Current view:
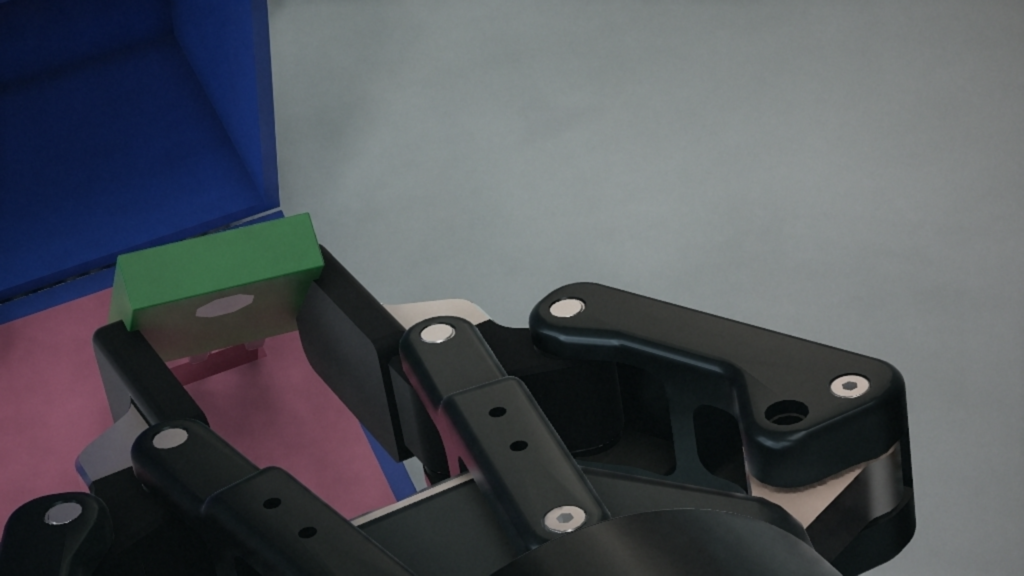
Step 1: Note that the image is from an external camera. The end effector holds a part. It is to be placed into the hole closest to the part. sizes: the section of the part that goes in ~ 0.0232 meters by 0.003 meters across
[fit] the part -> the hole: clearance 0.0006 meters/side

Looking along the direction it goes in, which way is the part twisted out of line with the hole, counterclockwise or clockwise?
It's twisted 6° clockwise out of line.
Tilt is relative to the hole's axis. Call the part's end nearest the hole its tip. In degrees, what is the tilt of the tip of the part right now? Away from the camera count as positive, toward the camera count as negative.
+12°
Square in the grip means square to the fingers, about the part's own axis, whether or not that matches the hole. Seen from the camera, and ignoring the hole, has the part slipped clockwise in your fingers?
Yes
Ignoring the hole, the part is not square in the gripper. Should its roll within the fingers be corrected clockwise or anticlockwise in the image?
Anticlockwise
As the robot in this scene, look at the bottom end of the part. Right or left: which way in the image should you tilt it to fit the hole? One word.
right
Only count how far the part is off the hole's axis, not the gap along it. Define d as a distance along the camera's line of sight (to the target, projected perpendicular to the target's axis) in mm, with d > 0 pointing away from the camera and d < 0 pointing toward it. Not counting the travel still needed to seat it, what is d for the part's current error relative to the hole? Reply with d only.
1.7
